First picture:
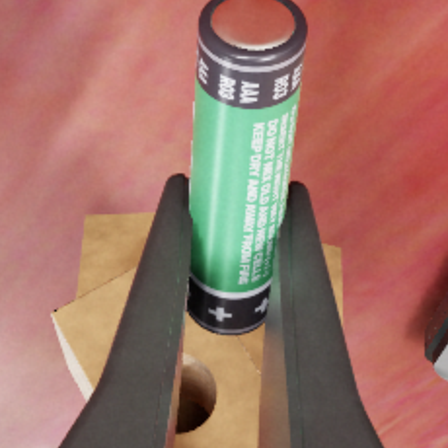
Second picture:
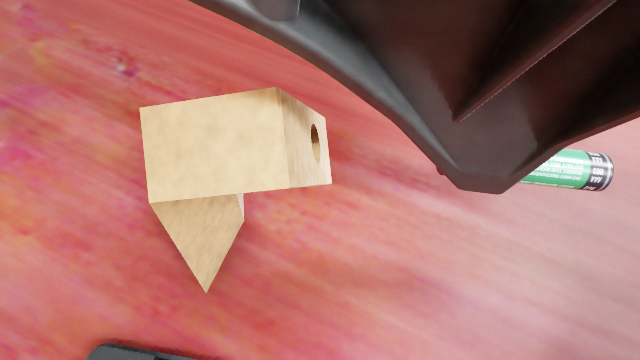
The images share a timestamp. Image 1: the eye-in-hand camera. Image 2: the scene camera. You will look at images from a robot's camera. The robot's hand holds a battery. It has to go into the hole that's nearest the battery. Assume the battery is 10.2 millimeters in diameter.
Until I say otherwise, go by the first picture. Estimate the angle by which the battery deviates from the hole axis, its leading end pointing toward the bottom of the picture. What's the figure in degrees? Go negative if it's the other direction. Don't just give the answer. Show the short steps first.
Leading end at (227, 307)
30 mm back along its center line: (244, 126)
If it were straight, that would be at (234, 216)
The difference has a component of 96.9 px toward the top of the picture
At about 9.51 px/mm, that's 96.9 / 9.51 = 10.2 mm
Its rear end leans asin(10.2 / 30) = 20° that way, so its leading end points toward the bottom of the picture
Answer: 20
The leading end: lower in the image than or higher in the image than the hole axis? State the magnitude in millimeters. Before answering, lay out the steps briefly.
Leading end at (227, 307), hole at (176, 392)
Gap along the axis ≈ 31.2 mm
Pushed straight in, it lands at (222, 374)
Its miss has a component of 18.1 px toward the top of the picture
Scale that way ≈ 7.37 px/mm
Offset = 18.1 / 7.37 = 2.5 mm
Answer: Higher, 2.5 mm
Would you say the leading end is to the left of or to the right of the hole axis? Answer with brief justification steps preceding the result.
Leading end at (227, 307), hole at (176, 392)
Gap along the axis ≈ 31.2 mm
Pushed straight in, it lands at (222, 374)
Its miss has a component of 46.6 px to the right
Scale that way ≈ 7.42 px/mm
Offset = 46.6 / 7.42 = 6.3 mm
Answer: Right
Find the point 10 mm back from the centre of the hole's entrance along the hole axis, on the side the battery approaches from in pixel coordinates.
(175, 374)
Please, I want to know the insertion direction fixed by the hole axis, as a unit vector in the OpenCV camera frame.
[0.02, 0.43, 0.90]
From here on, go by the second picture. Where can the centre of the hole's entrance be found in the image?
(315, 143)
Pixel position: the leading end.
(437, 154)
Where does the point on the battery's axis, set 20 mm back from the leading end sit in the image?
(512, 162)
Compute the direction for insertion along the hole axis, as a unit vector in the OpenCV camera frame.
[-0.97, 0.11, 0.20]
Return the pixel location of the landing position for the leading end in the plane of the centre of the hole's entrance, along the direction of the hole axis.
(317, 168)
